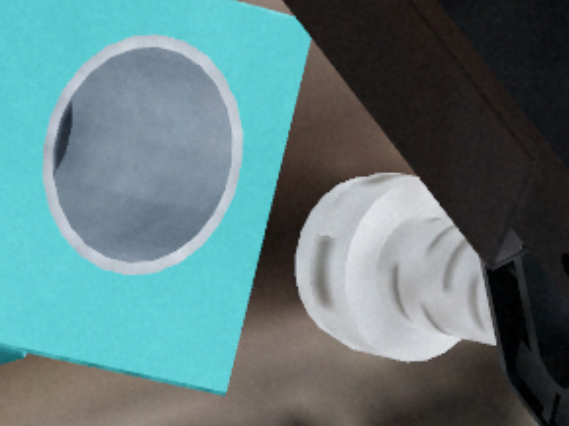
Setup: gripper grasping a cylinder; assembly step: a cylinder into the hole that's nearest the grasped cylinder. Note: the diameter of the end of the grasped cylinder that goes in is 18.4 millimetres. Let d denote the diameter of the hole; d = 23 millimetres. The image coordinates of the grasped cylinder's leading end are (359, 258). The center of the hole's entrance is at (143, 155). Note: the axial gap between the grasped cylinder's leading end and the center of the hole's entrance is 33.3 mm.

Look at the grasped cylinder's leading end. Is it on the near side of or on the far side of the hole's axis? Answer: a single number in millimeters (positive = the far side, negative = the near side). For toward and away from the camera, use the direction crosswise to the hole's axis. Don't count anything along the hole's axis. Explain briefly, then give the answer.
Leading end at (359, 258), hole at (143, 155)
Gap along the axis ≈ 33.3 mm
Pushed straight in, it lands at (174, 214)
Its miss has a component of 43.6 px to the far side
Scale that way ≈ 7.63 px/mm
Offset = 43.6 / 7.63 = 5.7 mm
Final answer: 5.7
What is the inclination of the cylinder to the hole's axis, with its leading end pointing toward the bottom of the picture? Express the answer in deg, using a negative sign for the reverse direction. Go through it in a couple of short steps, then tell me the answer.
Leading end at (359, 258)
20 mm back along its center line: (480, 282)
If it were straight, that would be at (478, 286)
The difference has a component of 4.2 px toward the top of the picture
At about 10.07 px/mm, that's 4.2 / 10.07 = 0.4 mm
Its back end leans asin(0.4 / 20) = 1° that way, so its leading end points toward the bottom of the picture
Final answer: 1
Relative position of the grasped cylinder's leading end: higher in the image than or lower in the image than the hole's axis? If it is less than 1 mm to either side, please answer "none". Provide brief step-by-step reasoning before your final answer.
Leading end at (359, 258), hole at (143, 155)
Gap along the axis ≈ 33.3 mm
Pushed straight in, it lands at (174, 214)
Its miss has a component of 51.4 px toward the bottom of the picture
Scale that way ≈ 9.37 px/mm
Offset = 51.4 / 9.37 = 5.5 mm
Final answer: lower
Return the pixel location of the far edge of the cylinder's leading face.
(423, 272)
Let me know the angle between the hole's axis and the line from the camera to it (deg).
35
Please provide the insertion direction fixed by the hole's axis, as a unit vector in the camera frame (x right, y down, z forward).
[-0.55, -0.15, 0.82]
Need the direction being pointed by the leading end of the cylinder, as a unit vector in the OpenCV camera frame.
[-0.55, -0.13, 0.82]
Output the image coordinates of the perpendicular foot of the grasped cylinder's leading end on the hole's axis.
(328, 196)
